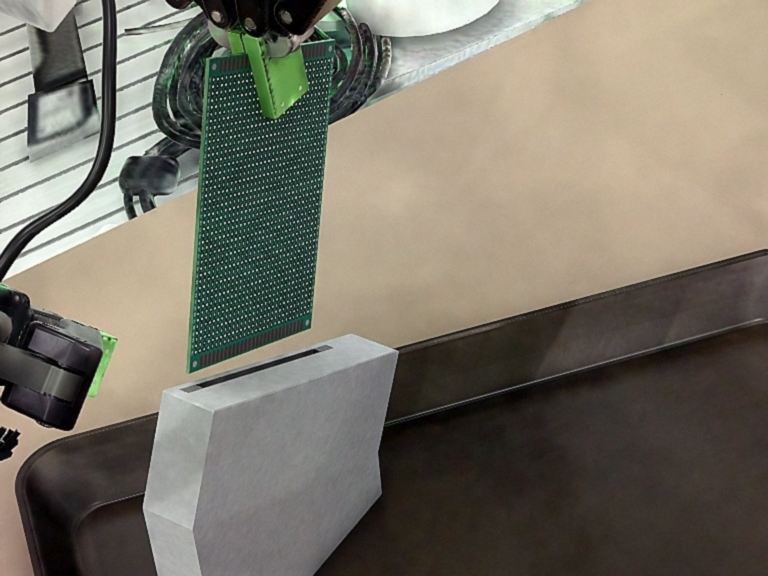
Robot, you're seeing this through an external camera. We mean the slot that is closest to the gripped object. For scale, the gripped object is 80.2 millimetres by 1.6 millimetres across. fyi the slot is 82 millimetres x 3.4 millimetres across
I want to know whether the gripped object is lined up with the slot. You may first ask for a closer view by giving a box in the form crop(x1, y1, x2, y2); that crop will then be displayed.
crop(10, 40, 420, 450)
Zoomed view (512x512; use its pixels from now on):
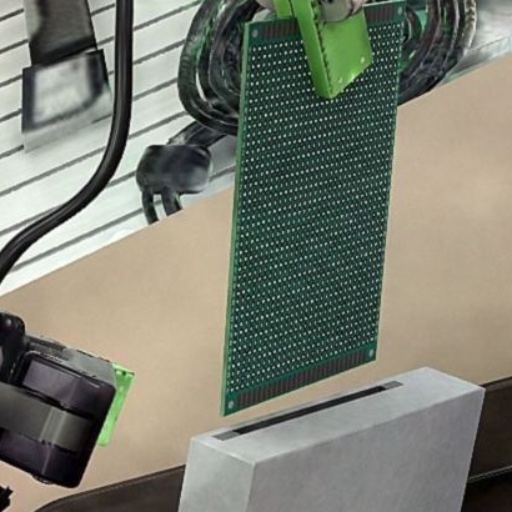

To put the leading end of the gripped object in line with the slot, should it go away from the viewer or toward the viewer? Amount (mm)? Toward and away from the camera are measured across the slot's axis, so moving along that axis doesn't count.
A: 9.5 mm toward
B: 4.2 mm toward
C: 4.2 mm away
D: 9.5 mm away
B

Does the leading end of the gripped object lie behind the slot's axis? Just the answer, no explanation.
yes

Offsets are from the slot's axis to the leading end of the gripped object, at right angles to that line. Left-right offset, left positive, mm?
5.2 mm

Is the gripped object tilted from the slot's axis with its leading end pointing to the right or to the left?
right

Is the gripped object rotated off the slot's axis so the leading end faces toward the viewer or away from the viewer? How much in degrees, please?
1° away

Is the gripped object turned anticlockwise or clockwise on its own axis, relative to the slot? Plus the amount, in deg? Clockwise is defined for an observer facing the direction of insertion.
2° clockwise
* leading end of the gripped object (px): (301, 386)
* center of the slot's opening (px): (313, 408)
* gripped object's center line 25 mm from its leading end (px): (306, 311)
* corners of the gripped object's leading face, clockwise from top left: (219, 416), (372, 359), (375, 360), (223, 417)
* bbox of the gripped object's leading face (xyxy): [219, 359, 375, 417]
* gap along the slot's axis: 5.0 mm
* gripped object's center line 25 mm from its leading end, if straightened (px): (315, 312)
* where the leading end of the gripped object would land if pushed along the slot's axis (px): (298, 401)
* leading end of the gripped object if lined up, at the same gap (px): (316, 394)
